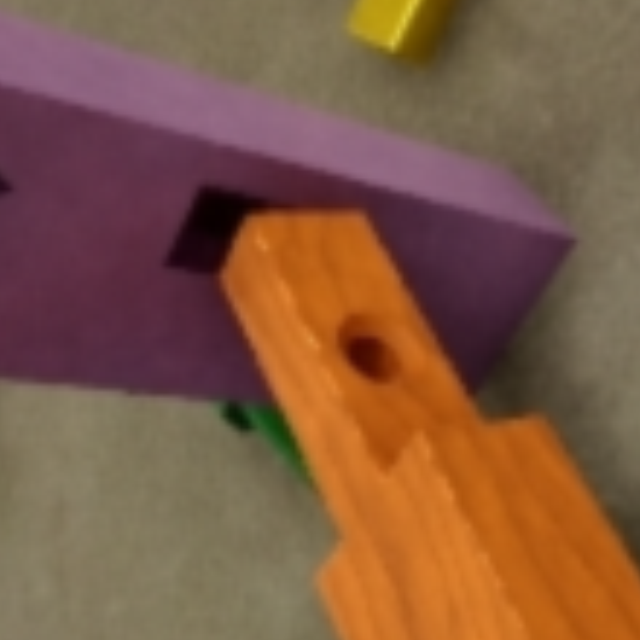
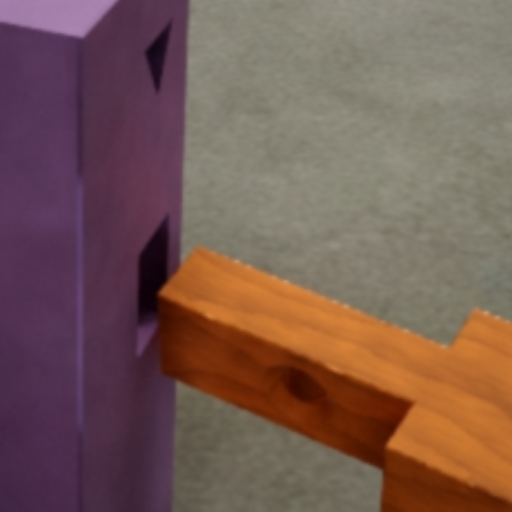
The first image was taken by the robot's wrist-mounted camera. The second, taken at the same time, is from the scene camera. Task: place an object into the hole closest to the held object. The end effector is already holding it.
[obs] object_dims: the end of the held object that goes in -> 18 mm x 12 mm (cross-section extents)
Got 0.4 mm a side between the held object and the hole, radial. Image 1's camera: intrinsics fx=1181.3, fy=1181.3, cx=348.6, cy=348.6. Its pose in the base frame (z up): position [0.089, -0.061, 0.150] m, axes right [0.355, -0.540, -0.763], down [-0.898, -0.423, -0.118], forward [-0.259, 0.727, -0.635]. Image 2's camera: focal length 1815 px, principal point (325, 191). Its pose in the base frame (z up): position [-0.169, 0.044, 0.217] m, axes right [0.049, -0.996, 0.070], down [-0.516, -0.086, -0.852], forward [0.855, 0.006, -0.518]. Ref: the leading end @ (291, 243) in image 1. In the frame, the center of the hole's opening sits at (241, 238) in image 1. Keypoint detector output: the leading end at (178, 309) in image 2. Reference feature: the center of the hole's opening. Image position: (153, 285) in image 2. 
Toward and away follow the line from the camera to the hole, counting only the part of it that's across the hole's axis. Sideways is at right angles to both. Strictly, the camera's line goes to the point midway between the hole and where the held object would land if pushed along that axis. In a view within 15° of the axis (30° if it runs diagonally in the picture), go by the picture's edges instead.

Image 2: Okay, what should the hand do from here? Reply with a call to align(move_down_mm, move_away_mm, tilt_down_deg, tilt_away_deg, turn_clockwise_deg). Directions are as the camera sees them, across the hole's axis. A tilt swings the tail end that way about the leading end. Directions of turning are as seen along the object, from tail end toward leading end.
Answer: align(-2.7, -5.2, -10, 7, 12)
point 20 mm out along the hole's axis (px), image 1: (304, 326)
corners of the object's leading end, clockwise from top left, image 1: (246, 211), (363, 211), (330, 271), (218, 275)
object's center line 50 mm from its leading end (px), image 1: (454, 555)
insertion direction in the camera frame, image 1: [-0.45, -0.61, 0.65]
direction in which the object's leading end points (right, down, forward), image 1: [-0.40, -0.76, 0.52]
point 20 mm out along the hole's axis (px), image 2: (279, 313)
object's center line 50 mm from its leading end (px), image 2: (475, 435)
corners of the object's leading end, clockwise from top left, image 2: (197, 244), (199, 323), (159, 374), (155, 294)
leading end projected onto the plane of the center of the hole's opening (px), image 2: (158, 305)
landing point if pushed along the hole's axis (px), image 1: (281, 230)
